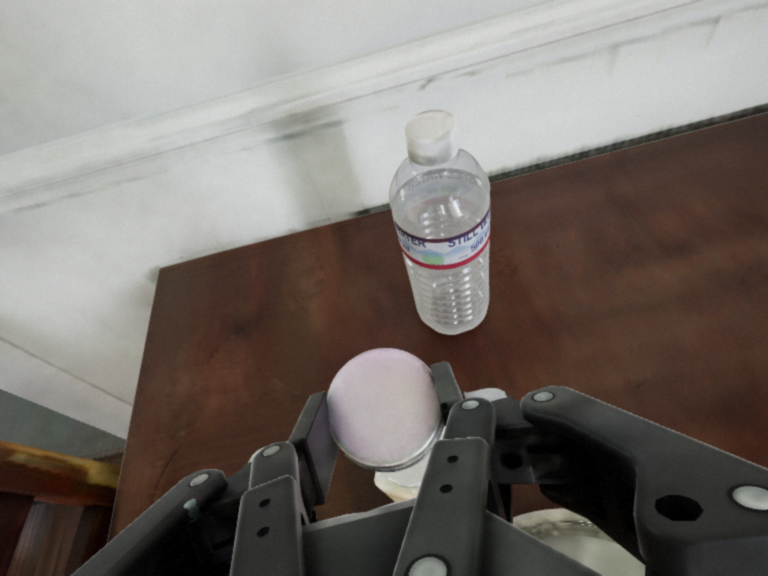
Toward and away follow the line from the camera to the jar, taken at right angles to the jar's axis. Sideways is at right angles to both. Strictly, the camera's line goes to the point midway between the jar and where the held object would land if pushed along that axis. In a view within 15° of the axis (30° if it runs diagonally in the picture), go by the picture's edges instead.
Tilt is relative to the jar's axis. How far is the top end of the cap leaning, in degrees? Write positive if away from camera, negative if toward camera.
-7°
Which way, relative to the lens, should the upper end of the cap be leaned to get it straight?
Away from the lens
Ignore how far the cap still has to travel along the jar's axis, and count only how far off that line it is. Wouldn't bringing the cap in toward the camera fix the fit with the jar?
No
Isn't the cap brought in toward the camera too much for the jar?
Yes
